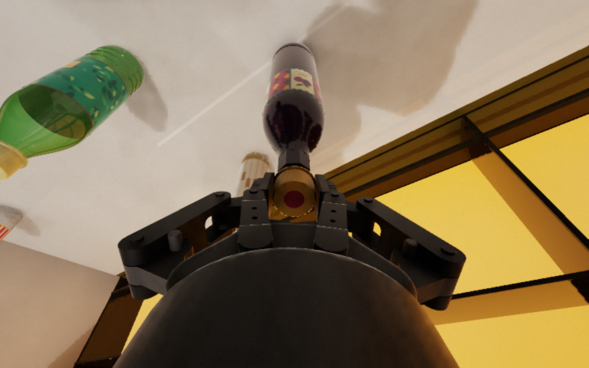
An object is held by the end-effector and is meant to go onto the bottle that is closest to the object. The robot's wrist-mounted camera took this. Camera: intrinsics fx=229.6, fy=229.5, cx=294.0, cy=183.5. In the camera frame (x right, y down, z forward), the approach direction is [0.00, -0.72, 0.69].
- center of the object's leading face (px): [294, 186]
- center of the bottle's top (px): [294, 175]
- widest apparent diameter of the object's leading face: 44 px
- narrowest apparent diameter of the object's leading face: 39 px
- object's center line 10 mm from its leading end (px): [294, 192]
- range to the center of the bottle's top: 17.6 cm
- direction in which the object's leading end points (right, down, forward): [0.00, -0.45, 0.89]
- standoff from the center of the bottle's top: 8 mm
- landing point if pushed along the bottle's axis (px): [294, 178]
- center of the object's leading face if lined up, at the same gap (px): [294, 182]
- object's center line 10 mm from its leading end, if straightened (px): [294, 196]
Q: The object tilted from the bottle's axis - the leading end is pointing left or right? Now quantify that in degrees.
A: 0 degrees
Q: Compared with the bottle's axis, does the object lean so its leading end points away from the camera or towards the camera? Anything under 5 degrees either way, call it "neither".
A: away
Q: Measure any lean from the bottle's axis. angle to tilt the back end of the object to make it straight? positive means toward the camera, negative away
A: -20°
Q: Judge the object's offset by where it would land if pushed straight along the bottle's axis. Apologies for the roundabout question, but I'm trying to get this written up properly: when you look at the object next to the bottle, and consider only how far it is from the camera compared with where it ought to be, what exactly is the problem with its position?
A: It's too far from the camera
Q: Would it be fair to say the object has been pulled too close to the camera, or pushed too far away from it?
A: pushed
